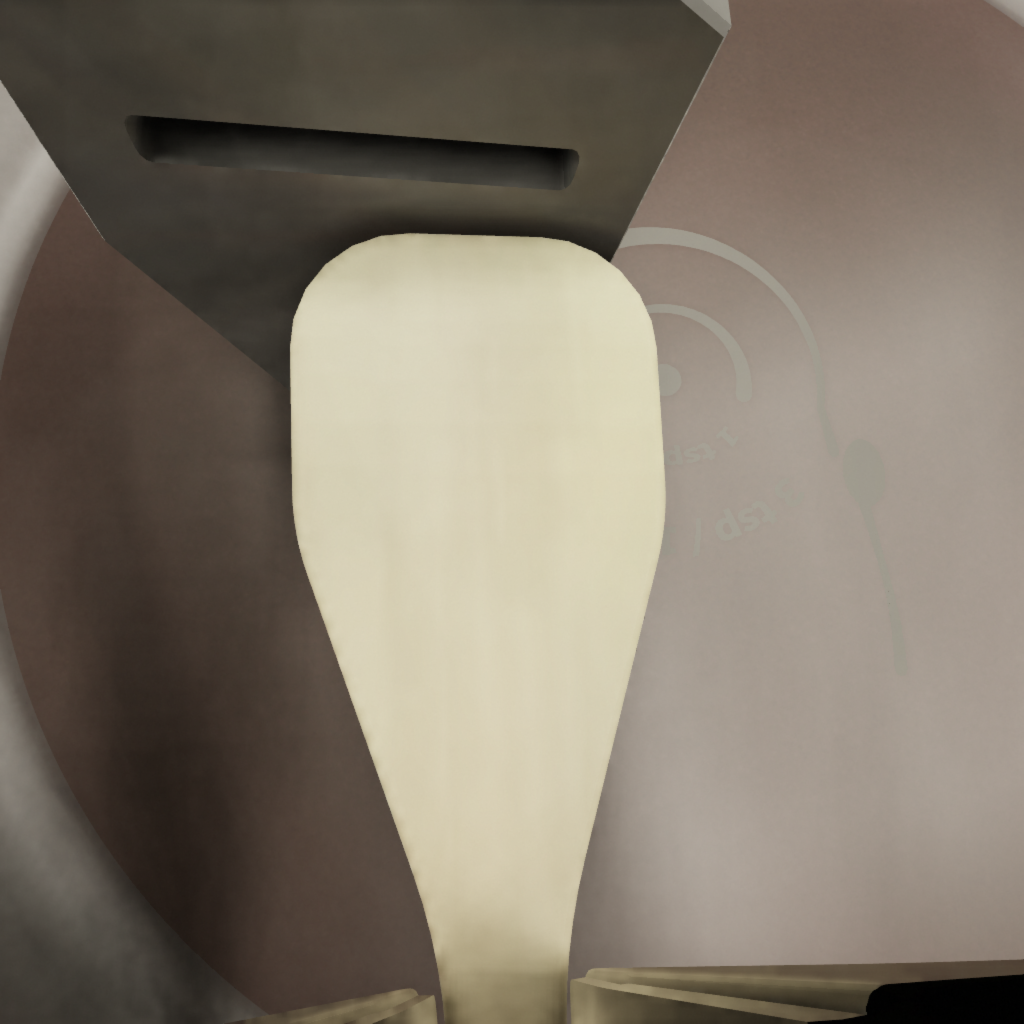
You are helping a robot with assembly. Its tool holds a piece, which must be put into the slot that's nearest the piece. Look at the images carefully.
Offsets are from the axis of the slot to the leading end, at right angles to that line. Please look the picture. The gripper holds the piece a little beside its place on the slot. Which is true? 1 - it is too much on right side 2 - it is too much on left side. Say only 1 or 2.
1

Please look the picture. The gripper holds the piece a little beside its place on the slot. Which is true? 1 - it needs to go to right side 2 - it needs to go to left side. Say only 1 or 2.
2

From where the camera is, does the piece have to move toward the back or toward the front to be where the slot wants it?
front

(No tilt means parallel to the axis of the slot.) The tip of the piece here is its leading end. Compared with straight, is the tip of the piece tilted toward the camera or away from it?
The tip is tilted 8° toward the camera.
